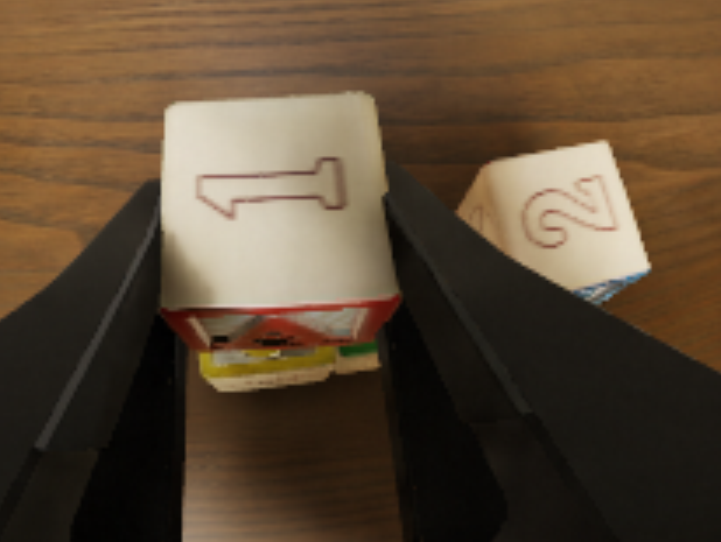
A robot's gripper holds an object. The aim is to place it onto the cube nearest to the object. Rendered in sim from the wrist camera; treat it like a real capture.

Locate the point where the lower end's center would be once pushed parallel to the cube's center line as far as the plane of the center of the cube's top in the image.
(281, 311)

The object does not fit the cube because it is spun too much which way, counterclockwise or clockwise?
clockwise

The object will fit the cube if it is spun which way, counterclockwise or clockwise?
counterclockwise

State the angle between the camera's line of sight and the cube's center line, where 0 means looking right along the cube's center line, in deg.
13°

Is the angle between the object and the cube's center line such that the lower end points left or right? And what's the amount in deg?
0°

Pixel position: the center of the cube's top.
(261, 309)

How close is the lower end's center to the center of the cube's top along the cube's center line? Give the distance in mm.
Hard to tell from nearly end-on: about 25 to 41 mm. A look from the side would settle it.

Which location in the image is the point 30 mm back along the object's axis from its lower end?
(274, 194)

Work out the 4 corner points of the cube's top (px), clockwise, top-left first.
(189, 253), (319, 237), (339, 365), (199, 381)

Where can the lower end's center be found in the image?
(278, 264)
